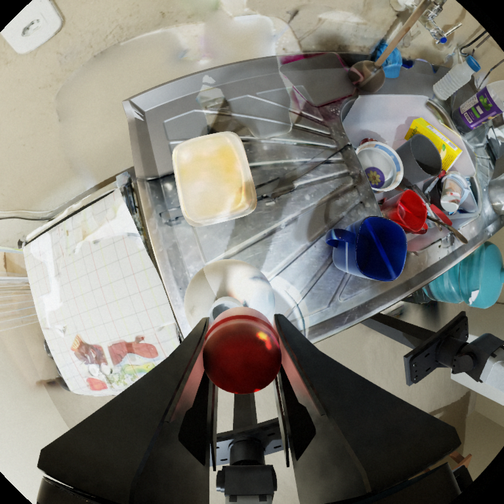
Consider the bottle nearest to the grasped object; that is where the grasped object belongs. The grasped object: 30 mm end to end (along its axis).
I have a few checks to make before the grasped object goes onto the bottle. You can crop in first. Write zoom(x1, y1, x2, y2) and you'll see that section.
zoom(170, 290, 290, 410)
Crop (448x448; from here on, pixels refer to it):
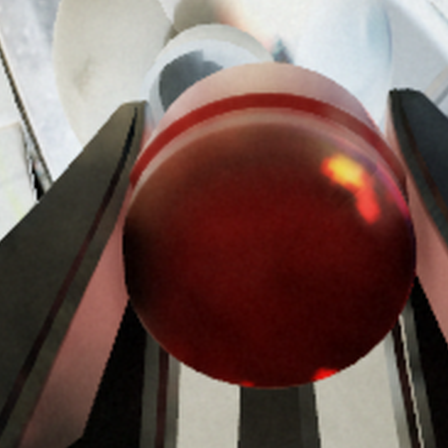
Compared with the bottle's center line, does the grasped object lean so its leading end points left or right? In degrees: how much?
0 degrees
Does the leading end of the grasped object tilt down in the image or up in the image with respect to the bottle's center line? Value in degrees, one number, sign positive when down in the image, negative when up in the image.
3
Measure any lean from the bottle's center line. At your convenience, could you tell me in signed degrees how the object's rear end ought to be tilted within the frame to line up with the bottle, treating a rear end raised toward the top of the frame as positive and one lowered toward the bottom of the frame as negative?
-3°
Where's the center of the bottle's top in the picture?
(209, 109)
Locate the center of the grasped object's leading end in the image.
(268, 177)
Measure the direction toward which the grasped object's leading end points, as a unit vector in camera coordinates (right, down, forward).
[-0.05, 0.10, 0.99]
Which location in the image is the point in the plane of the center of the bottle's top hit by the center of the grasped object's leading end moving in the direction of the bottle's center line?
(267, 106)
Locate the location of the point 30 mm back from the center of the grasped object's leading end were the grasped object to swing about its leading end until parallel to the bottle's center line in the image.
(269, 289)
